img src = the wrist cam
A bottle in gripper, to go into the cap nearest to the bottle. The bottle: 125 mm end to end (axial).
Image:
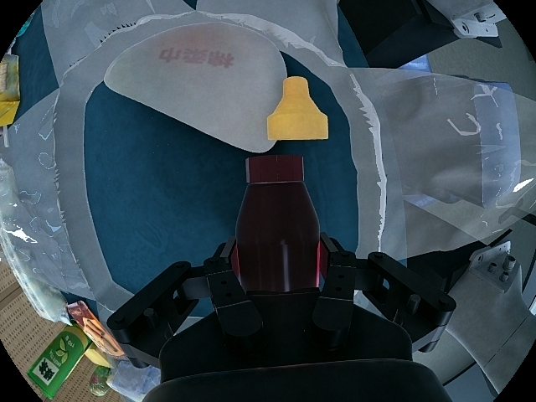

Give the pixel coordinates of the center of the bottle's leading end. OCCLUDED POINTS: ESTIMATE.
(274, 157)

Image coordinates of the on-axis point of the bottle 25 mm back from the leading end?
(276, 196)

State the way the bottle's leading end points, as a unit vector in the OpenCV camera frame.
[-0.05, -0.99, -0.11]

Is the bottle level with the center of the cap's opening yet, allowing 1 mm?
no

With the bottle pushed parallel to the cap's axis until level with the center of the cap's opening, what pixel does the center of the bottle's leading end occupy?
(273, 139)

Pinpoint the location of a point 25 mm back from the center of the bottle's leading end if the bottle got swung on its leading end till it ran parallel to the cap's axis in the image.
(275, 195)

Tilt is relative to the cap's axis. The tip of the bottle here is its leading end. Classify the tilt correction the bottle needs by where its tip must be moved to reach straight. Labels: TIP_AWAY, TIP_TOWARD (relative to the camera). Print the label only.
TIP_TOWARD

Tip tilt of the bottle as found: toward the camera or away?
As found, the tip is tilted 9° away from the camera.

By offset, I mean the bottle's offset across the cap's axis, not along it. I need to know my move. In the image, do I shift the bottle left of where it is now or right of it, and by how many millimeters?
Right of it, 16.4 mm
